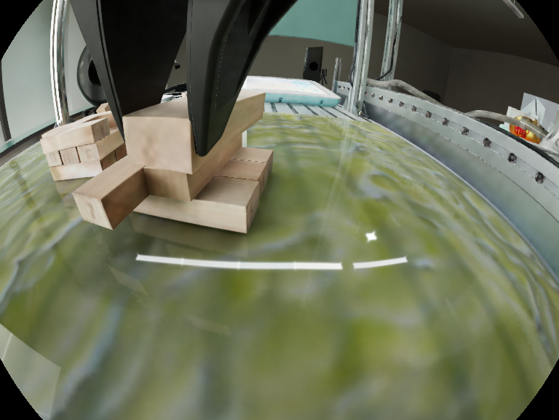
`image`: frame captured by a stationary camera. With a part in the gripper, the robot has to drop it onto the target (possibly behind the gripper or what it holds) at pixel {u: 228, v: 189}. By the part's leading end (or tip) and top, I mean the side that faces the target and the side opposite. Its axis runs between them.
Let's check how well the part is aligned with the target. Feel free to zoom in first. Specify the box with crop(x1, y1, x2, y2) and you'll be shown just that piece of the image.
crop(110, 70, 320, 280)
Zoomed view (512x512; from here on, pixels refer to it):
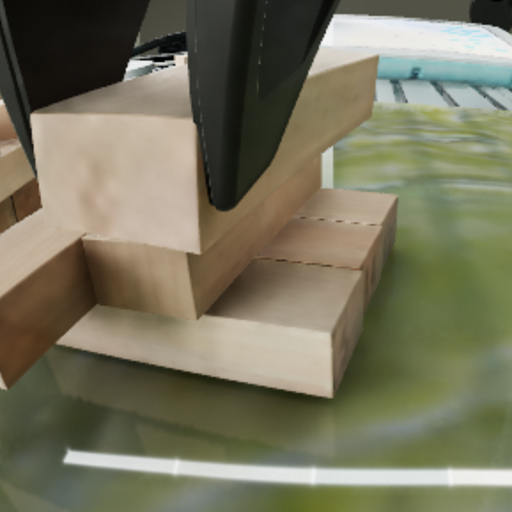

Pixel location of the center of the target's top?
(288, 290)

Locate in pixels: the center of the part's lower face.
(251, 150)

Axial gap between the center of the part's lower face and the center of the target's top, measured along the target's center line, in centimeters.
2.81 cm

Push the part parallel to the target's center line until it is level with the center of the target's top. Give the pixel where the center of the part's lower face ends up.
(260, 292)

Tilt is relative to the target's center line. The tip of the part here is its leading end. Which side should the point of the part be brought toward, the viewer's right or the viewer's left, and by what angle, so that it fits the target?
The viewer's right, 4°

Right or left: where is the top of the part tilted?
right

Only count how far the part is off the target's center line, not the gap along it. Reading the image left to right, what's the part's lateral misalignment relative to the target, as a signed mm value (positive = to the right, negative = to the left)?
-5.5 mm

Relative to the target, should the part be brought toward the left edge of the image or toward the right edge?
It should be brought toward the right edge.

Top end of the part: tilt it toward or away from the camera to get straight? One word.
away

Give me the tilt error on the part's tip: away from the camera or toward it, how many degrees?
Away from the camera, 2°

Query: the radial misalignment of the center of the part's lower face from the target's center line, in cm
0.55 cm
